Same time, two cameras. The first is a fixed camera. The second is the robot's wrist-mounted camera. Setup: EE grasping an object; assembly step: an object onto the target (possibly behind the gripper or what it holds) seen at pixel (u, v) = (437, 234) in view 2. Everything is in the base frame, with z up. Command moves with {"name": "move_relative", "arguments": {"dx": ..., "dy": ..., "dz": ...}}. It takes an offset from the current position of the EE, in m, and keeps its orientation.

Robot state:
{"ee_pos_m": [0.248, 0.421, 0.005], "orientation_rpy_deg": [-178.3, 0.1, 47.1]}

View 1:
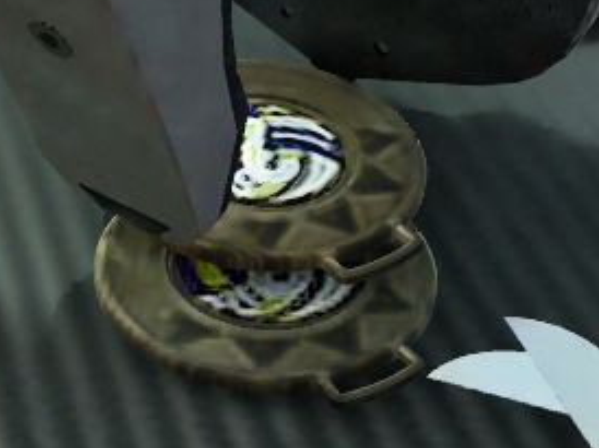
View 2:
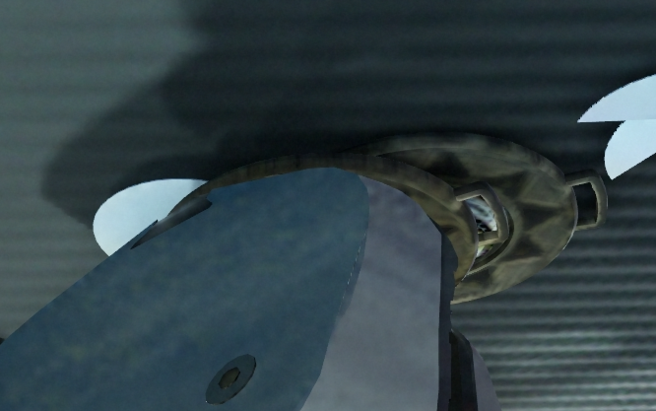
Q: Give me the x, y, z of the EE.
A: [0.248, 0.421, 0.005]
